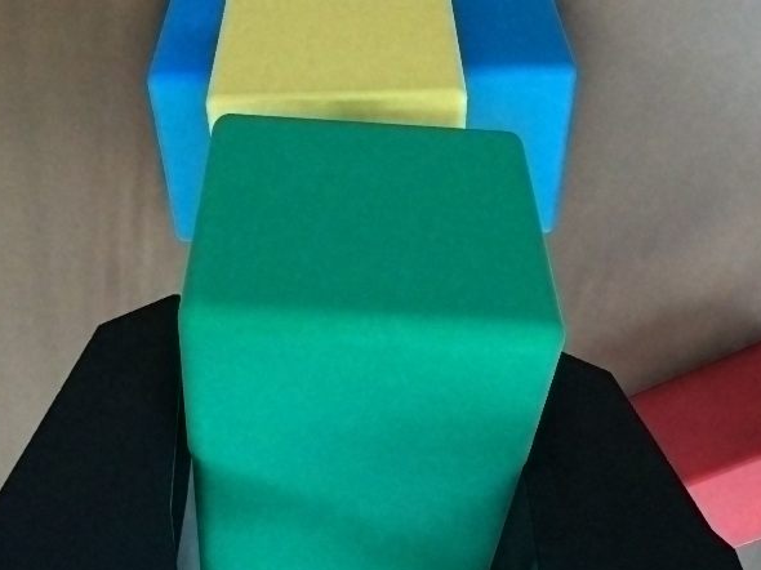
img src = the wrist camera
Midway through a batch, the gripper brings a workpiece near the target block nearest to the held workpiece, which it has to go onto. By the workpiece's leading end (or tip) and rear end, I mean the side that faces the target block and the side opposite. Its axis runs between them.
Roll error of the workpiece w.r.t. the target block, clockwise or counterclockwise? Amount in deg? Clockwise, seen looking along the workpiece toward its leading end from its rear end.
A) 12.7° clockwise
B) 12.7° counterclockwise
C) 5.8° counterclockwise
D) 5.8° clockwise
D
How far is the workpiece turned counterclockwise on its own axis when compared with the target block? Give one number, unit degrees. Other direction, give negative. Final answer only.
-5.8
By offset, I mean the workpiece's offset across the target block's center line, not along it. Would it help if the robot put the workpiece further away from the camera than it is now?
Yes
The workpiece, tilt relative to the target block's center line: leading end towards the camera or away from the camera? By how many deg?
towards, 0.6°
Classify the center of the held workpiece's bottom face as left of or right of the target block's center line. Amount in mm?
right, 0.4 mm
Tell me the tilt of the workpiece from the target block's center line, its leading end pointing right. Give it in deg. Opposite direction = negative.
0.2
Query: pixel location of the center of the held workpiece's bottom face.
(349, 343)
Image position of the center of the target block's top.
(345, 307)
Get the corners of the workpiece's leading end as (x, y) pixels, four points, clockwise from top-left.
(213, 105), (524, 125), (439, 502), (227, 493)
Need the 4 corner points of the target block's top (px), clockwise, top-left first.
(200, 98), (471, 90), (448, 456), (257, 460)
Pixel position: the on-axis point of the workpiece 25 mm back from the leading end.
(348, 515)
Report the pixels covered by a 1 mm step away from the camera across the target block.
5.7
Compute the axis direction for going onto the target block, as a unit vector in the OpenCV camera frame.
[-0.01, -0.71, 0.70]
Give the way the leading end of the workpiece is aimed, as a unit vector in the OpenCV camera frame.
[-0.01, -0.72, 0.70]
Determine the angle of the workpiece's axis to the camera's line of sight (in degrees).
44.1°
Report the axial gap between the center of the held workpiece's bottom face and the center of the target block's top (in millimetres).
12.7 mm
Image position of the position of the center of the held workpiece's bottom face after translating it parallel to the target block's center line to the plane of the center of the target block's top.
(349, 274)
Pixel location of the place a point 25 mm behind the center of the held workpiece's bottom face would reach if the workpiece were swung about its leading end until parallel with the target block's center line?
(349, 514)
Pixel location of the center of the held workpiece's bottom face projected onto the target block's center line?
(345, 376)
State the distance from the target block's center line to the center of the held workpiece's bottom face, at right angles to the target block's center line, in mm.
5.7 mm
